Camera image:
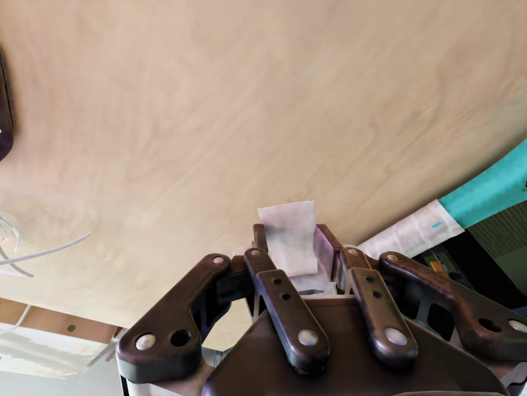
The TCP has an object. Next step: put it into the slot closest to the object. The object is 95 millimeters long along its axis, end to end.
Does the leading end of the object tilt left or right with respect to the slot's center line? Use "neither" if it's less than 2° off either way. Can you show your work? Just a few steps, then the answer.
Leading end at (297, 275)
50 mm back along its center line: (292, 245)
If it were straight, that would be at (290, 240)
The difference has a component of 1.4 px right
At about 1.33 px/mm, that's 1.4 / 1.33 = 1.1 mm
Its tail end leans asin(1.1 / 50) = 1° that way, so its leading end points left
So: neither

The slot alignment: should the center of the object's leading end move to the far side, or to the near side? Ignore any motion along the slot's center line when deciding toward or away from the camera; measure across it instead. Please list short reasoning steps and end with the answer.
Leading end at (297, 275), slot at (300, 293)
Gap along the axis ≈ 1.2 mm
Pushed straight in, it lands at (297, 276)
Its miss has a component of 17.5 px to the far side
Scale that way ≈ 1.07 px/mm
Offset = 17.5 / 1.07 = 16.4 mm
So: Near side

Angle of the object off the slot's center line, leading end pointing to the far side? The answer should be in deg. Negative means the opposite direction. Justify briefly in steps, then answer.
If it were straight, the object would be seen about 31° from end-on
It's seen about 26° from end-on
Its tail end leans 31 - 26 = 5° to the near side, so its leading end points to the far side
So: 5

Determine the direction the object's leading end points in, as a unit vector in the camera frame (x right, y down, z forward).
[0.18, 0.68, 0.71]

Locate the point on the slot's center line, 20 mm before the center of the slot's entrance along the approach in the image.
(298, 281)

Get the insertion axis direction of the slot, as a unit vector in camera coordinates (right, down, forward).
[0.20, 0.74, 0.64]
